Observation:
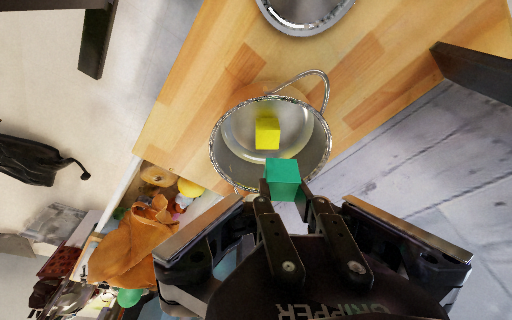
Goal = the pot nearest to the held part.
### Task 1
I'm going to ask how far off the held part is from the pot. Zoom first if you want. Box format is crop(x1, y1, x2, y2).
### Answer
crop(170, 10, 420, 260)
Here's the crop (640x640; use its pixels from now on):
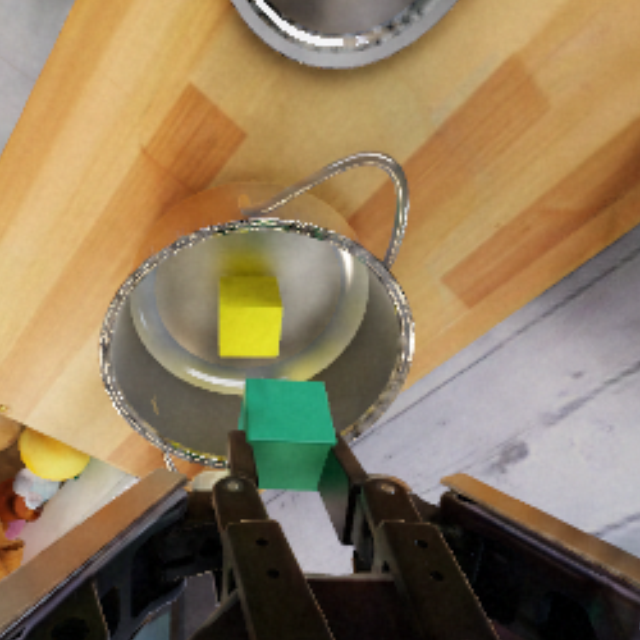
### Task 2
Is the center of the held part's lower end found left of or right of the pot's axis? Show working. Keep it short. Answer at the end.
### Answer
Leading end at (278, 405), pot at (254, 370)
Gap along the axis ≈ 21.5 mm
Pushed straight in, it lands at (273, 370)
Its miss has a component of 18.2 px right
Scale that way ≈ 2.38 px/mm
Offset = 18.2 / 2.38 = 7.6 mm
=> right
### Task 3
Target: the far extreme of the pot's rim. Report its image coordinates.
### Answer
(268, 463)
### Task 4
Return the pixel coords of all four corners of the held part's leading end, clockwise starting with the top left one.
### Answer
(245, 376), (324, 380), (308, 431), (237, 427)
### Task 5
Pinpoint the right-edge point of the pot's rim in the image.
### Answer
(402, 351)
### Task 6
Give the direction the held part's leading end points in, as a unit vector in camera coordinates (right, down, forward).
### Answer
[0.00, -0.71, 0.71]
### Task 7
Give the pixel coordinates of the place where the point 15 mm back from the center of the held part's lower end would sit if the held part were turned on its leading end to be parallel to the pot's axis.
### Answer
(282, 433)
